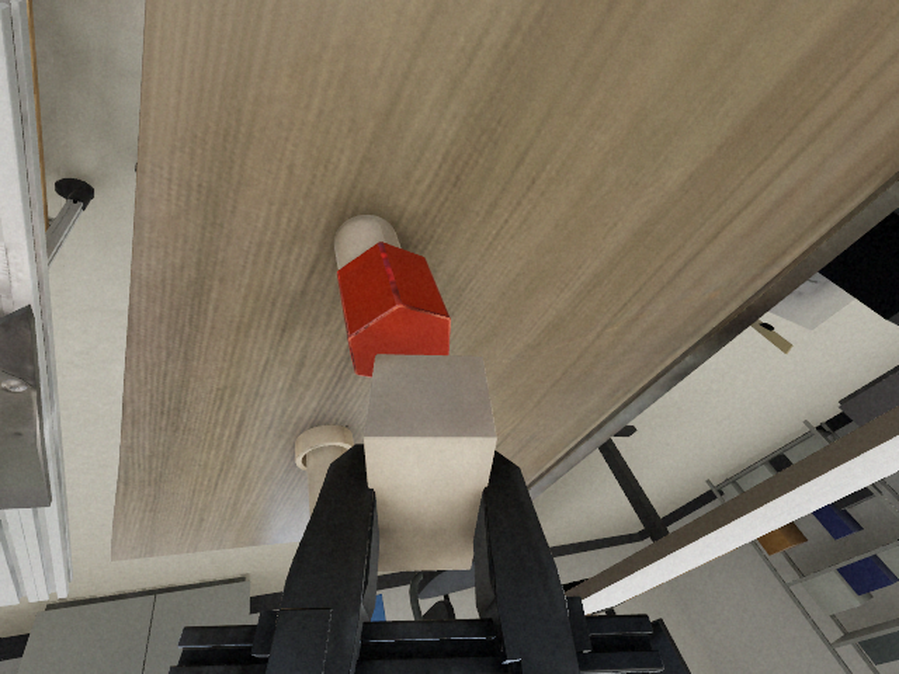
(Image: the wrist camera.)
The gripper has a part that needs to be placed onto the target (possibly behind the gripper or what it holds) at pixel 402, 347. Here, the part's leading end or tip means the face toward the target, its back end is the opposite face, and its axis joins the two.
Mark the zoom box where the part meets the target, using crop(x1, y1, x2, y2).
crop(230, 200, 620, 590)
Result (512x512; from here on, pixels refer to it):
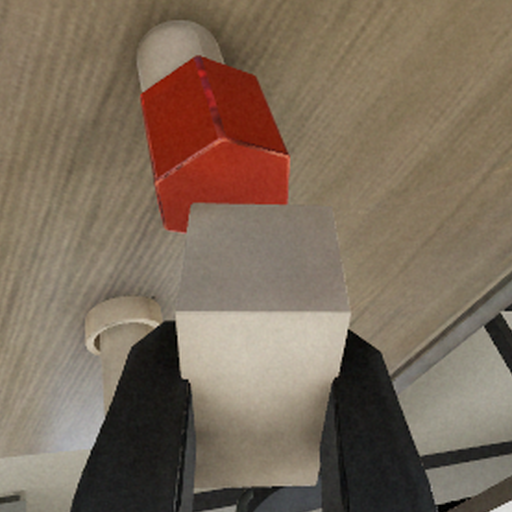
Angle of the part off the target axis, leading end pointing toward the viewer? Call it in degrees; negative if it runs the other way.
-12.6
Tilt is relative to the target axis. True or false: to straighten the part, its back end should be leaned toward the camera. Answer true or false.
false
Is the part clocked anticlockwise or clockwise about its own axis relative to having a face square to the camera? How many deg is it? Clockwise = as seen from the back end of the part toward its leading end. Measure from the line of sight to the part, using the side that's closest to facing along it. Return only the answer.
Clockwise, 2.0°
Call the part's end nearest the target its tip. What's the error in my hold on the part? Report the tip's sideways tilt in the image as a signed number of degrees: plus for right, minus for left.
11.9°
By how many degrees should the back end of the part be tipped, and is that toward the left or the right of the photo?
11.9°, toward the right.
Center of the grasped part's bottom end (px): (257, 303)
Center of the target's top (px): (226, 194)
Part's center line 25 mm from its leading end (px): (258, 397)
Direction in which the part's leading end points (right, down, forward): [-0.05, -0.59, 0.80]
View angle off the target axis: 48.9°
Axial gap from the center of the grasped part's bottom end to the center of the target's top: 39 mm
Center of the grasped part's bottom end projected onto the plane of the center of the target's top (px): (225, 188)
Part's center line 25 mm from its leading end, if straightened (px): (286, 404)
